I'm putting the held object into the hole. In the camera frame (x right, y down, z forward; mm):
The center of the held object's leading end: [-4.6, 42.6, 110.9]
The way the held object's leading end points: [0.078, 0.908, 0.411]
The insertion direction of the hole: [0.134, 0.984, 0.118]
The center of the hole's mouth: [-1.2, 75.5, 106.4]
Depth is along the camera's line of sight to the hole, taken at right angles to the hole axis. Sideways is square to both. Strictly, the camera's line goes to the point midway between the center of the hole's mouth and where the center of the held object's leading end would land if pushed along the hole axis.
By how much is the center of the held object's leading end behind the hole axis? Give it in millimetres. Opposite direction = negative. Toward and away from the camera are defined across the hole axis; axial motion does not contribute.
8.2
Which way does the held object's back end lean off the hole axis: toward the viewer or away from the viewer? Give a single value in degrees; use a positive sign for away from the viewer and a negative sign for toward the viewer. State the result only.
-18
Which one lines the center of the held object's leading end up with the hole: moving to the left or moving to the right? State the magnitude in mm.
left, 2.0 mm
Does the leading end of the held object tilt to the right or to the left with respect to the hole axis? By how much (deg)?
left, 1°
